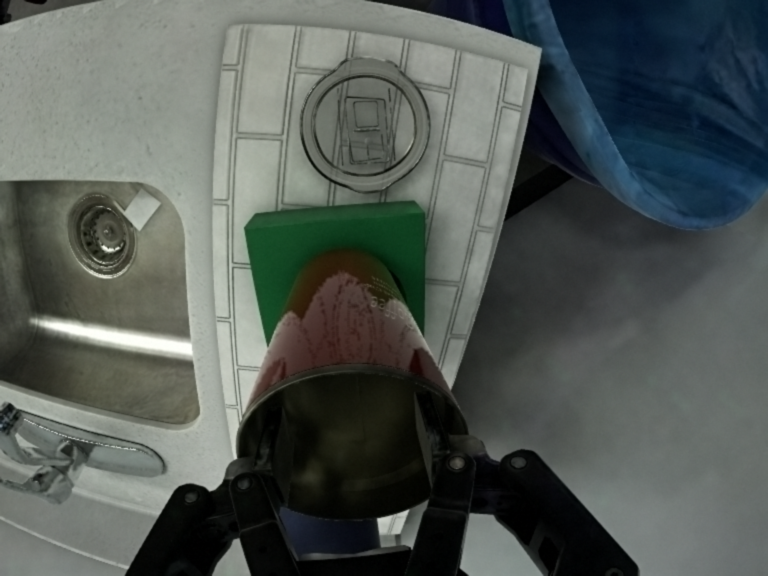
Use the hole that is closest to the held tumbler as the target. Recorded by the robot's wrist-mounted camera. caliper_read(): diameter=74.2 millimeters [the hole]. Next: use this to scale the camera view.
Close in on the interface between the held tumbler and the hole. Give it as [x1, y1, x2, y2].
[30, 100, 470, 540]
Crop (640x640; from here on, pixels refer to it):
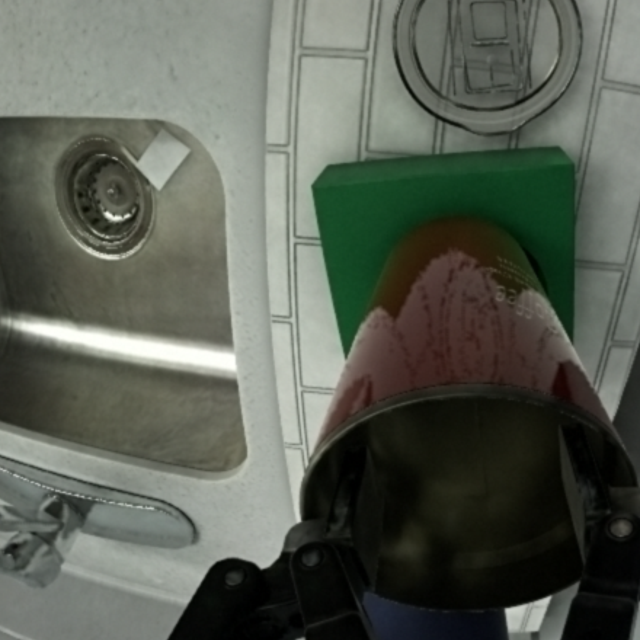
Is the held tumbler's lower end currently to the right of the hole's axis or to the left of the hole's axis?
left
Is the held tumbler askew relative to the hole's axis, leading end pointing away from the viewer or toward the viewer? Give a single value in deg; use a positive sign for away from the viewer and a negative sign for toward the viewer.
1
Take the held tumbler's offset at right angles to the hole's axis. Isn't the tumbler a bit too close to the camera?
Yes
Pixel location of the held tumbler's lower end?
(457, 284)
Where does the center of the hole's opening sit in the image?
(471, 302)
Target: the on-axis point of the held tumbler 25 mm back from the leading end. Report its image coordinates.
(458, 310)
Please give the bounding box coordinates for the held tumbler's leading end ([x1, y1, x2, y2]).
[383, 214, 530, 347]
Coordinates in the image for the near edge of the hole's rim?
(466, 230)
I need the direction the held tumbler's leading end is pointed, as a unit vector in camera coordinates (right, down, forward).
[-0.11, -0.41, 0.90]
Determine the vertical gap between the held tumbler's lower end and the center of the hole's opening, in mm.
3 mm
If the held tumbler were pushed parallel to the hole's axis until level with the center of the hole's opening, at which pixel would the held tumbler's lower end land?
(457, 281)
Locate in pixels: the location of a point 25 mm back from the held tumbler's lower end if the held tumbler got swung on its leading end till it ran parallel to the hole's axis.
(458, 310)
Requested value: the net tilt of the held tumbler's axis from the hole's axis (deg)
1 degree
